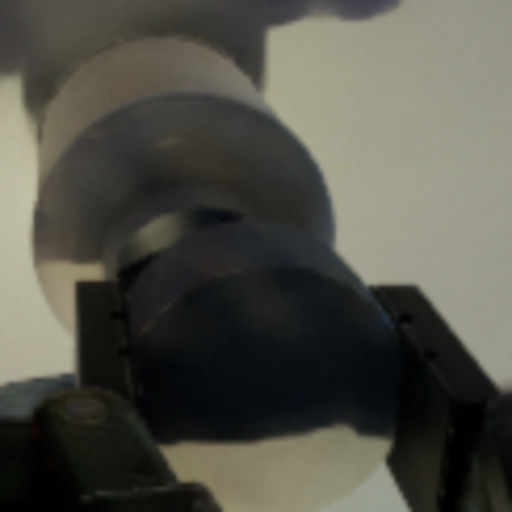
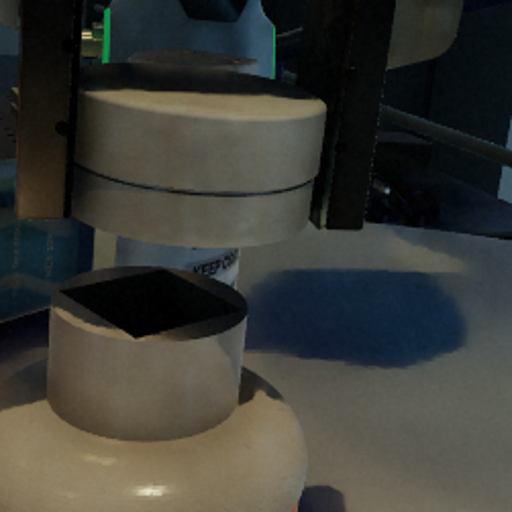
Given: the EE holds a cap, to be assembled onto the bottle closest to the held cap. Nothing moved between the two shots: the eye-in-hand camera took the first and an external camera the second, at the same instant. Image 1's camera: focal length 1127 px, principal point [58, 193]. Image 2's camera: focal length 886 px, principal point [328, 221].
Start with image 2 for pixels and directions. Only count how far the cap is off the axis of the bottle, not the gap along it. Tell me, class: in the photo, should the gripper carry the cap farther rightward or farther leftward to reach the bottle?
It should carry it farther leftward.

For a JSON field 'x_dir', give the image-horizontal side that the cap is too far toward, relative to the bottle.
right

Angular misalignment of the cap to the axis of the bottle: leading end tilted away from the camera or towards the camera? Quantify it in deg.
Away, 1 degree

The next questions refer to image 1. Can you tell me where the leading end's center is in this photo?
[243, 338]

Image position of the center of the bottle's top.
[200, 296]

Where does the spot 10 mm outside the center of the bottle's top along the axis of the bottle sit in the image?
[207, 321]

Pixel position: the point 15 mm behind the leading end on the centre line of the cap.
[260, 386]

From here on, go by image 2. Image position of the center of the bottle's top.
[151, 300]

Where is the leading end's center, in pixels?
[188, 204]

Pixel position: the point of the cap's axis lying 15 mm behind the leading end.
[196, 111]

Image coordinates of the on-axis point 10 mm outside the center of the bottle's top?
[156, 241]

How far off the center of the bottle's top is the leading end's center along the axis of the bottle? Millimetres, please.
16.2 mm

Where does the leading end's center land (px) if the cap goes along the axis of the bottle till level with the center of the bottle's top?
[179, 299]

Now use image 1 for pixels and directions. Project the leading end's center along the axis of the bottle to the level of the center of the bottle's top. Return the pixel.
[227, 295]
